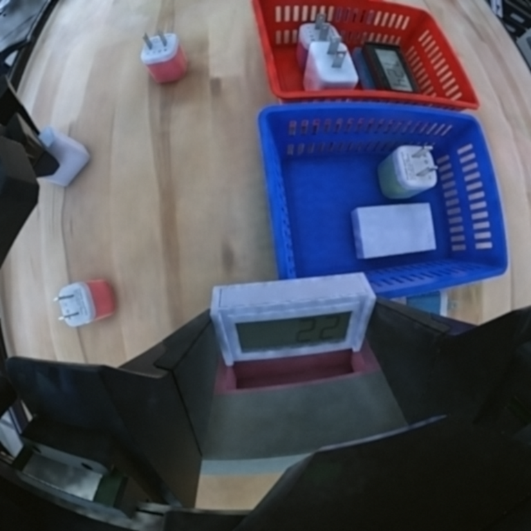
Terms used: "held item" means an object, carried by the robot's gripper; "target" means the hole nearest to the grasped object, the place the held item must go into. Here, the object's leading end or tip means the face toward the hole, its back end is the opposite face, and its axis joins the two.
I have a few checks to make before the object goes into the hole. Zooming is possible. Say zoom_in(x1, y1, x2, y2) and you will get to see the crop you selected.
zoom_in(180, 200, 430, 450)
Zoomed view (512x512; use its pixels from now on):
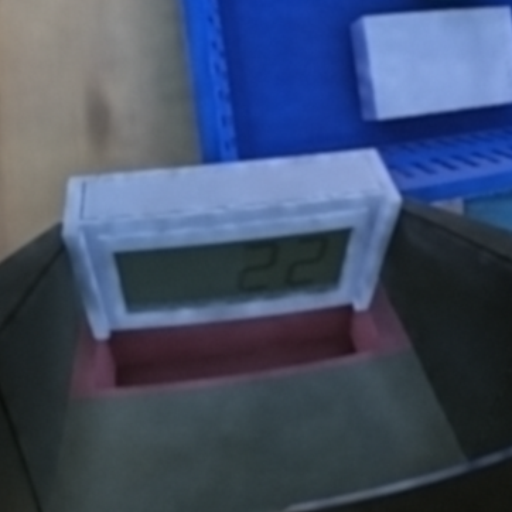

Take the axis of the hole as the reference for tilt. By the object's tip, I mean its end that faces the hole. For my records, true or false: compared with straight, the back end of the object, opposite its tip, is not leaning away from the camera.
True

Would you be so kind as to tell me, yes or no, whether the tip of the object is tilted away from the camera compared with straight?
Yes

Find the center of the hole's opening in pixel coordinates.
[235, 337]

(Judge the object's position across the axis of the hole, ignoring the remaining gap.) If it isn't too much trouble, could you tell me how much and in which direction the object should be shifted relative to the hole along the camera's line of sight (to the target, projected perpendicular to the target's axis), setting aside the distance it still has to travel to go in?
3 mm toward the camera

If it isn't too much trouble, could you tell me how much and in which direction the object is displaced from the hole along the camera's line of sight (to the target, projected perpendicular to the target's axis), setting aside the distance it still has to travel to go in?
3 mm away from the camera

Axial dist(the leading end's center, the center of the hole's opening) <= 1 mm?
no

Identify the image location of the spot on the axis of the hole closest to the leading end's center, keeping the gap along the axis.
[232, 311]

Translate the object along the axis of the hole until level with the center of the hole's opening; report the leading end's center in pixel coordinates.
[232, 327]

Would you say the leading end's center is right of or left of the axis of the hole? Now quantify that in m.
0.000 m

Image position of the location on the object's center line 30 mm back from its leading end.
[232, 202]

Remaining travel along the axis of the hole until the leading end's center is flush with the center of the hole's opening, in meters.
0.010 m

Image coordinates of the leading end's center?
[230, 300]

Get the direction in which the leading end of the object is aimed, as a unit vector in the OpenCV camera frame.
[0.06, 0.79, 0.60]

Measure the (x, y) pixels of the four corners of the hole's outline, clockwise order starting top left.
[98, 319], [358, 283], [383, 348], [94, 389]

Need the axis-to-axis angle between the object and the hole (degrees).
6.2°
